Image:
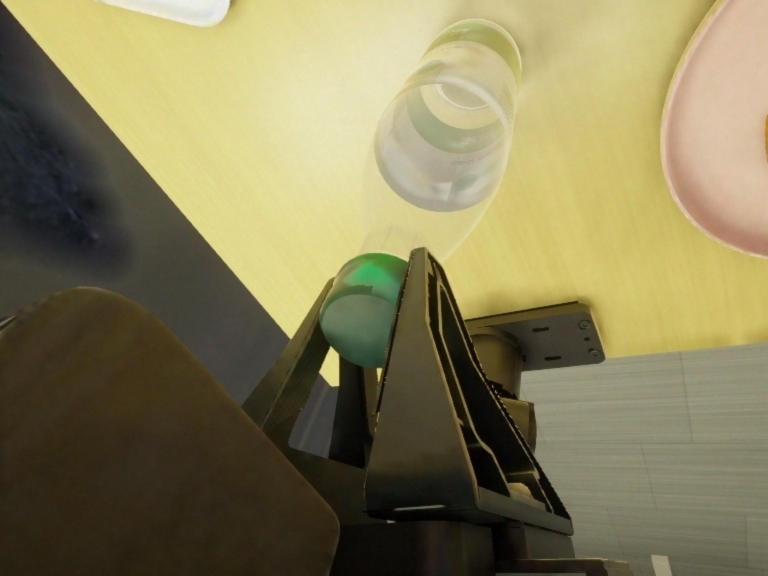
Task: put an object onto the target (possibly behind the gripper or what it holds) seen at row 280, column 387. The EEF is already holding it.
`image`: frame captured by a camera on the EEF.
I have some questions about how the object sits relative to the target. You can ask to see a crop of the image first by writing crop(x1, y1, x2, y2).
crop(310, 210, 460, 360)
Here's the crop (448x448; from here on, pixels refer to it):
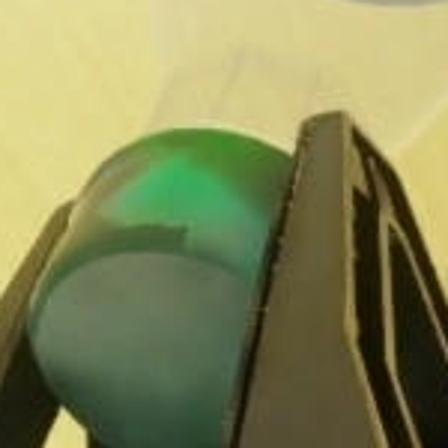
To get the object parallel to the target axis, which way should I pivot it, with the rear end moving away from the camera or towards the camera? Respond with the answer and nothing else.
Away
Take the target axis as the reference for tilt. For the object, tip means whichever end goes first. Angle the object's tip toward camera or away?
toward
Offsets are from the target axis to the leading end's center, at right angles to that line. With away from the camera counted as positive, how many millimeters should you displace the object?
-2 mm
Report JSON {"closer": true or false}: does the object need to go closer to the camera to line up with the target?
{"closer": true}
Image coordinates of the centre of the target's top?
(232, 211)
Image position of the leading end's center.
(215, 258)
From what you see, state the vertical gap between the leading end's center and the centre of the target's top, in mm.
5 mm
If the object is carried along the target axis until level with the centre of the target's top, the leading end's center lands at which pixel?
(228, 226)
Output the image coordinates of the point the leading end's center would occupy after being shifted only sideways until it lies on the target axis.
(219, 243)
